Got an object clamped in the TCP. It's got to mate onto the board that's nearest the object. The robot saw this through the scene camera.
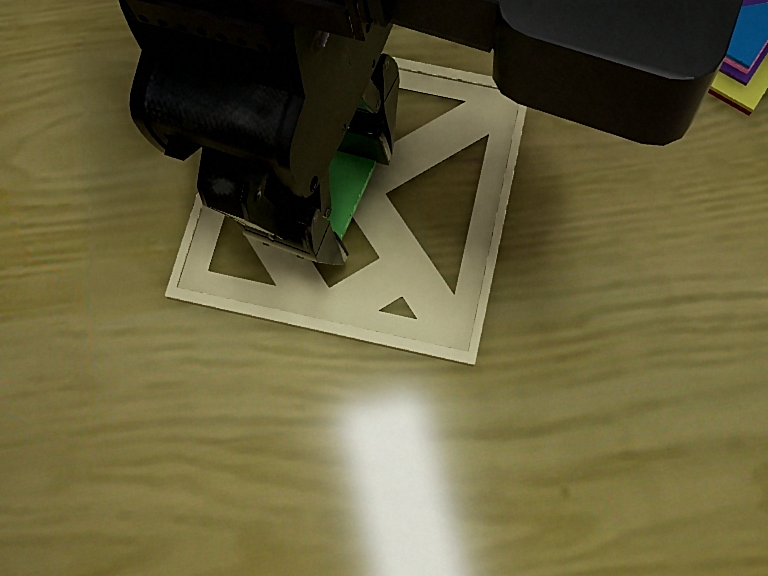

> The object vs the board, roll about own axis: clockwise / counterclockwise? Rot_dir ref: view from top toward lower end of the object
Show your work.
Across its lower end, its midline runs from (291, 235) to (331, 150)
Matched to the board, that would run from (298, 237) to (324, 148)
So it's rolled about 9° clockwise
Final answer: clockwise
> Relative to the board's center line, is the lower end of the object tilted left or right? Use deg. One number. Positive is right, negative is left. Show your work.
Lower end at (311, 192)
10 mm back along its center line: (305, 180)
If it were straight, that would be at (309, 182)
The difference has a component of 3.9 px left
At about 2.43 px/mm, that's 3.9 / 2.43 = 1.6 mm
Its top leans asin(1.6 / 10) = 9° that way, so its lower end points right
Final answer: 9
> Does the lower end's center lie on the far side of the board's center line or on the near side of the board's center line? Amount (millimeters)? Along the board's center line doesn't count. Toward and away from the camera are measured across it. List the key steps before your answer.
Lower end at (311, 192), board at (355, 187)
Gap along the axis ≈ 6.7 mm
Pushed straight on, it lands at (313, 198)
Its miss has a component of 5.3 px to the near side
Scale that way ≈ 2.13 px/mm
Offset = 5.3 / 2.13 = 2.5 mm
Final answer: near side, 2.5 mm
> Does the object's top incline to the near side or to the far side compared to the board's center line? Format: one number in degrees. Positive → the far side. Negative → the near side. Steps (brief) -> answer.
Lower end at (311, 192)
10 mm back along its center line: (305, 180)
If it were straight, that would be at (309, 182)
The difference has a component of 2.5 px to the far side
At about 2.21 px/mm, that's 2.5 / 2.21 = 1.1 mm
Its top leans asin(1.1 / 10) = 6° that way, so its lower end points to the near side
Final answer: 6
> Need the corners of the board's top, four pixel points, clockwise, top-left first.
(254, 40), (521, 93), (468, 352), (176, 288)
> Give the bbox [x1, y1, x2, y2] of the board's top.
[176, 40, 521, 352]
